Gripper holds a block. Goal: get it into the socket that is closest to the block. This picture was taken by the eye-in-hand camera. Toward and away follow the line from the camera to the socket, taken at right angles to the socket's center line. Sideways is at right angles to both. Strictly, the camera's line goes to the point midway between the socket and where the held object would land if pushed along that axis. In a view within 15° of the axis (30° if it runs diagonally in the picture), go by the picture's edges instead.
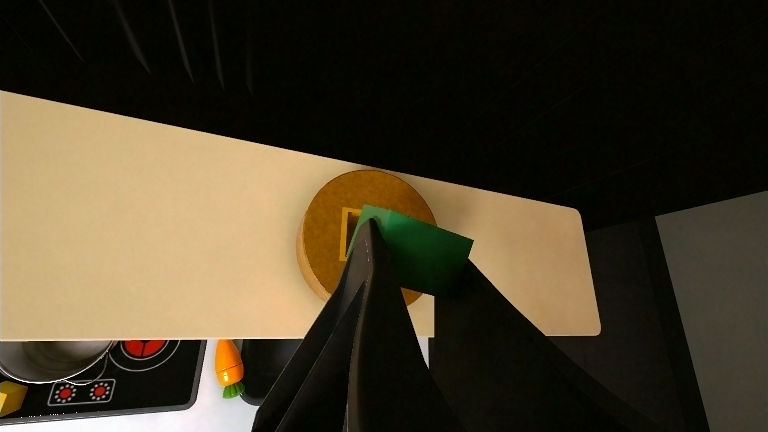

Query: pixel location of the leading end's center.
(390, 241)
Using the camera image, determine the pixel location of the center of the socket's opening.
(377, 237)
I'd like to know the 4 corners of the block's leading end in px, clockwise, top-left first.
(363, 203), (430, 227), (414, 275), (346, 255)
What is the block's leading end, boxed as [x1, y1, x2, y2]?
[346, 203, 430, 275]
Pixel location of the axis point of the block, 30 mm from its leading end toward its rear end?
(416, 254)
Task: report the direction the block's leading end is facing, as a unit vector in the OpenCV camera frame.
[-0.33, -0.10, 0.94]
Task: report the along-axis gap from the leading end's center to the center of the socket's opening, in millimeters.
33.7 mm
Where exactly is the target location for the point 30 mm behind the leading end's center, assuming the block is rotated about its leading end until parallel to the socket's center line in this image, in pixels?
(419, 226)
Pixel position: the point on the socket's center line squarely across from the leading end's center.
(401, 223)
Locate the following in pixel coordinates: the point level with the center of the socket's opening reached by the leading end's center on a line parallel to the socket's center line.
(367, 252)
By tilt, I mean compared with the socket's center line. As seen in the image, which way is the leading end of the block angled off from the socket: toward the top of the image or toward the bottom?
top
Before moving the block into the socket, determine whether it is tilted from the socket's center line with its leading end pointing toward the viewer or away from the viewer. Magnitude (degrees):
Away, 13 degrees
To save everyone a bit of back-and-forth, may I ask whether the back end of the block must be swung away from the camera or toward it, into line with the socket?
Away
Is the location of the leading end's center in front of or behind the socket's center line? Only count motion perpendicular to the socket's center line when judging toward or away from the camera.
In front
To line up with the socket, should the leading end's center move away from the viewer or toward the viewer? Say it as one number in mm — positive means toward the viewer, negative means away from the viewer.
-10.6
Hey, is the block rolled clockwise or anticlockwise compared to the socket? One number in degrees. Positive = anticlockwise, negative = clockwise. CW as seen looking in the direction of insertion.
-11
